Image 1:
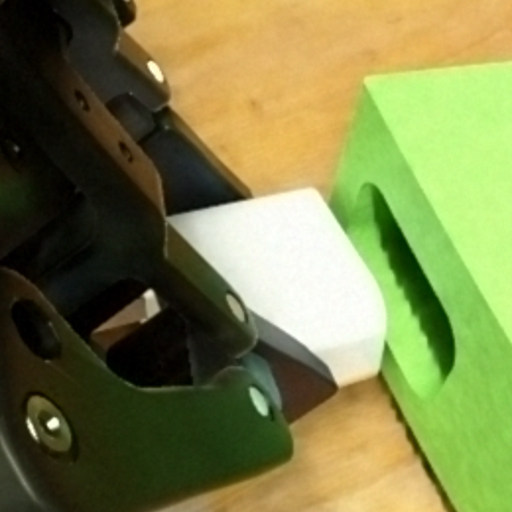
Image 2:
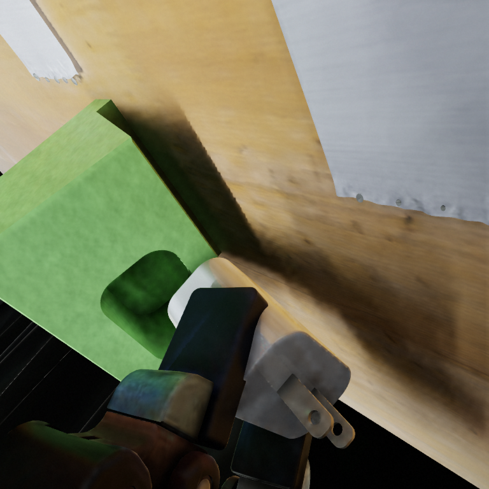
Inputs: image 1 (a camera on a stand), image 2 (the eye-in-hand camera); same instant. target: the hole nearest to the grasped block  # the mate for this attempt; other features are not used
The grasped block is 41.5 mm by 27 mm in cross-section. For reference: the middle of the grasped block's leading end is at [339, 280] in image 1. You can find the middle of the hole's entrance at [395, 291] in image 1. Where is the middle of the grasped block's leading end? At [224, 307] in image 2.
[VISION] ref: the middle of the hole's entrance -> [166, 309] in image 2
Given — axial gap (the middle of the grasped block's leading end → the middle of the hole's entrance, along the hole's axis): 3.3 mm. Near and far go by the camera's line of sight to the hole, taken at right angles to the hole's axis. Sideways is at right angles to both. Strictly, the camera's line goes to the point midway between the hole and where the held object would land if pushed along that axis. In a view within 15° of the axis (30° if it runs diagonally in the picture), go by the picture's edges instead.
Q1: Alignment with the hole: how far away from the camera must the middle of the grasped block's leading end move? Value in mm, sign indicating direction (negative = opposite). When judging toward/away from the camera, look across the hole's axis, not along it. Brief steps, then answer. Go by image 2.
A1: Image 2: leading end at [224, 307], hole at [166, 309]
Image 1: leading end at [339, 280], hole at [395, 291]
Let g be the gap along the axis, d the offset away from image 2's camera, and s the offset to the right in image 2
s ≈ 15.6 mm
In image 2 it looks 11.0 mm out along the axis: 0.65 g + 0.76 d - 0.07 s = 11.0
In image 1 it looks -5.4 mm across the axis (down is positive): -0.91 d + 0.42 s = -5.4
Solving: g = 3.2 mm, d = 13.1 mm
Answer: -13.1
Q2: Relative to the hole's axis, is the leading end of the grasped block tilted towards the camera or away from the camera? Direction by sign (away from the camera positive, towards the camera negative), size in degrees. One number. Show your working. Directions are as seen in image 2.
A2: If it were straight, the grasped block would be seen about 45° from end-on
It's seen about 45° from end-on
Its tail end leans 45 - 45 = 0°
Answer: 0
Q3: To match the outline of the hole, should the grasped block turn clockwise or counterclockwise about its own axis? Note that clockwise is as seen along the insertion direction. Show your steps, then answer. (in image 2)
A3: Across its leading end, its midline runs from [199, 337] to [250, 278]
Matched to the hole, that would run from [194, 334] to [253, 282]
So it's rolled about 11° counterclockwise
Answer: Clockwise
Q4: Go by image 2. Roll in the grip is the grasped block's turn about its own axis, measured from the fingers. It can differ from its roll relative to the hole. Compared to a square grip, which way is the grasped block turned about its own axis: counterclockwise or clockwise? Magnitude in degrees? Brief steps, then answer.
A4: Across its leading end, its midline runs from [199, 337] to [250, 278]
Square in the fingers, that would run from [196, 335] to [252, 281]
So it's rolled about 8° counterclockwise
Answer: Counterclockwise, 8 degrees
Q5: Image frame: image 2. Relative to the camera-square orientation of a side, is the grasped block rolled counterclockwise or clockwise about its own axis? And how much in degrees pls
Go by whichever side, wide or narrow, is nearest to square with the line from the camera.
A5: Counterclockwise, 10 degrees
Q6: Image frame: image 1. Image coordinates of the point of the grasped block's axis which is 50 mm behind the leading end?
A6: [114, 338]
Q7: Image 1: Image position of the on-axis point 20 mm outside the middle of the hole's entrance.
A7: [301, 316]
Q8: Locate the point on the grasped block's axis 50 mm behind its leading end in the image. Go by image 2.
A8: [317, 413]
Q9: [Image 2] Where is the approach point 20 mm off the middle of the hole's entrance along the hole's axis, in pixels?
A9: [190, 346]
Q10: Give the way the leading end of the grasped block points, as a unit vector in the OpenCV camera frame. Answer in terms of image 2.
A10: [-0.50, -0.40, 0.76]
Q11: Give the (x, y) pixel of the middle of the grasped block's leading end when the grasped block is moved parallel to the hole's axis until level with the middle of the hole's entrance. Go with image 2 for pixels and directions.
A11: [220, 302]
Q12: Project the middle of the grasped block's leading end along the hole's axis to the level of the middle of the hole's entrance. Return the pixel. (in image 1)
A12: [352, 277]
